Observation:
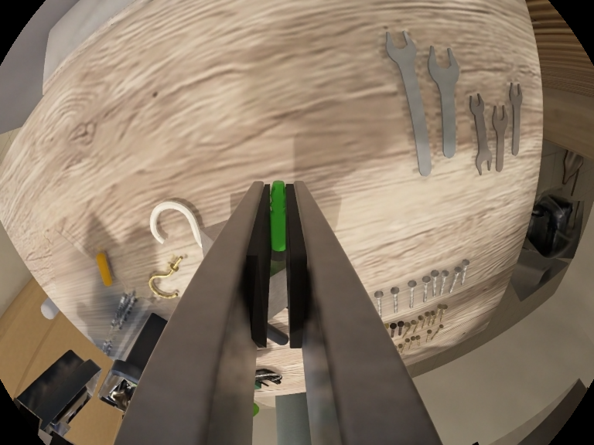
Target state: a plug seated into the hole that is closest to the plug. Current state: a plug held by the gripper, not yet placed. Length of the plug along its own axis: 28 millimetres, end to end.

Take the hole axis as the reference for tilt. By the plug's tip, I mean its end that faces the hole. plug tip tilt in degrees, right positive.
4
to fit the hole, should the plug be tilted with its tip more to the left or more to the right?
left
